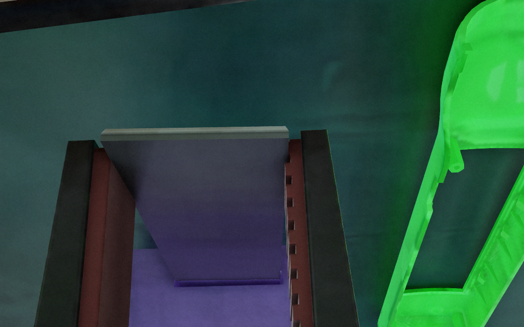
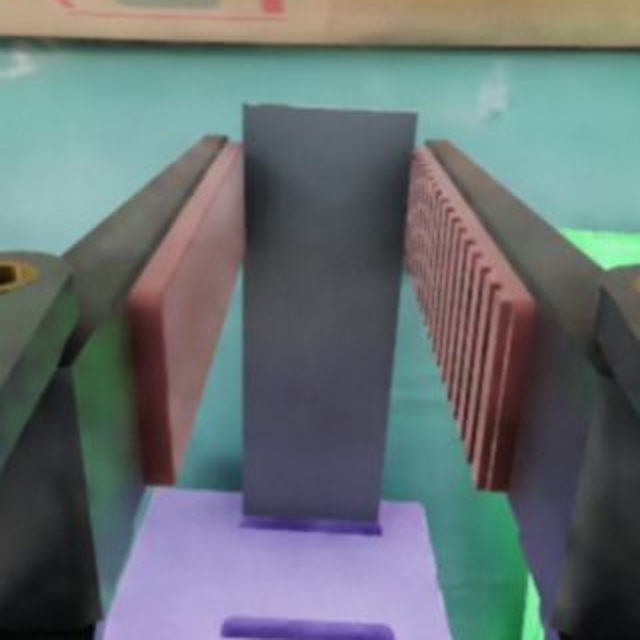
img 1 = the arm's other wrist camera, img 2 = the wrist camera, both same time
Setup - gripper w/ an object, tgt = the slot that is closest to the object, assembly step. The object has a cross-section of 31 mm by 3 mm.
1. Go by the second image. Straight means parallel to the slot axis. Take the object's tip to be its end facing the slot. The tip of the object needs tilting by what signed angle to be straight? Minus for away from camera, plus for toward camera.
+4°
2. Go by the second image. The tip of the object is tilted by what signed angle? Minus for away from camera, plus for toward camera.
-4°
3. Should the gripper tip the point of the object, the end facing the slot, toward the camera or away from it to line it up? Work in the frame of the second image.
Toward the camera
